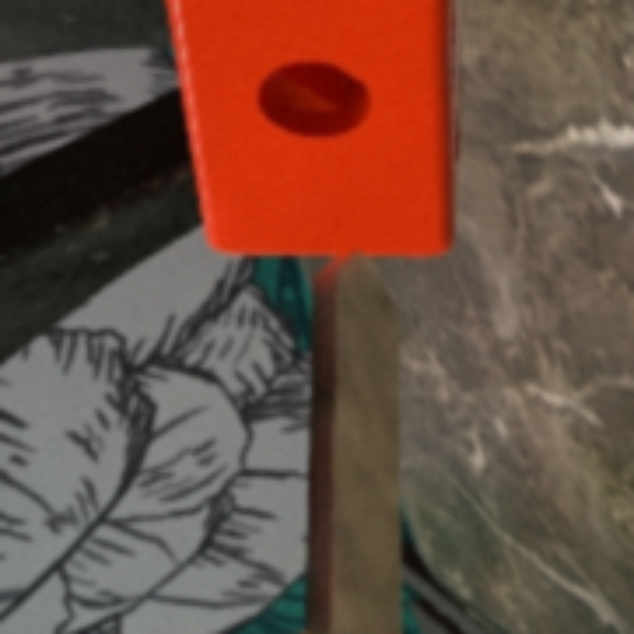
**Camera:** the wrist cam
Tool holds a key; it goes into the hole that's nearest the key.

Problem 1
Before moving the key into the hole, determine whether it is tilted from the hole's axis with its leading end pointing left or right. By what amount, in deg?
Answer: 2.8° left

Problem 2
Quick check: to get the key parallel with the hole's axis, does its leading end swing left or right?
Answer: Right

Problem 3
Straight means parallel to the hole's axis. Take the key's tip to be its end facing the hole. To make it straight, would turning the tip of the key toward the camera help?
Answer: No

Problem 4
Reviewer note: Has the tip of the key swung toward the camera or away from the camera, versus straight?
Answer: The tip has swung 1.6° toward the camera.
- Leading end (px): [356, 262]
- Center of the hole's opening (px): [314, 100]
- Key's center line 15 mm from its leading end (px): [354, 455]
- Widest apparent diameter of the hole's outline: 115 px
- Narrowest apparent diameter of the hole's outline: 75 px
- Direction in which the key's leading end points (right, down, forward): [0.00, -0.75, 0.66]
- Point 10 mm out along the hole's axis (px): [304, 207]
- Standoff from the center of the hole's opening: 14.5 mm
